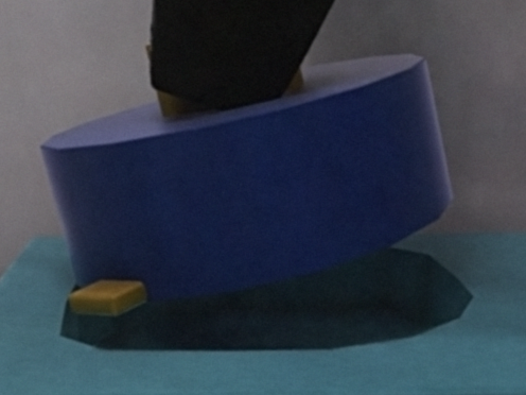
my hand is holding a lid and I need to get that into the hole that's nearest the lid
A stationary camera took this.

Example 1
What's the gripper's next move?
Swing the lid's top 13° right, pivoting on its bottom. Move the lid 1.1 mm right and 8.3 mm towards the camera. Then guide it straight in.

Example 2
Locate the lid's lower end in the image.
(265, 234)

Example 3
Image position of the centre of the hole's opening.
(270, 289)

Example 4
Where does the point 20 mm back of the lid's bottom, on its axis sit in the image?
(241, 132)

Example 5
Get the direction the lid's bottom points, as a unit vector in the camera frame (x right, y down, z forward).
[0.22, 0.96, 0.20]

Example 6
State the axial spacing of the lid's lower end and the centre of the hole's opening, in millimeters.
8.4 mm

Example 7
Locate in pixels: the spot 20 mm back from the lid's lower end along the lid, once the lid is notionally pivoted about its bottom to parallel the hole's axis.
(265, 129)

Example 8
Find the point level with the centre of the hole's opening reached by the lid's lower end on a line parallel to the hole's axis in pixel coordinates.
(264, 277)
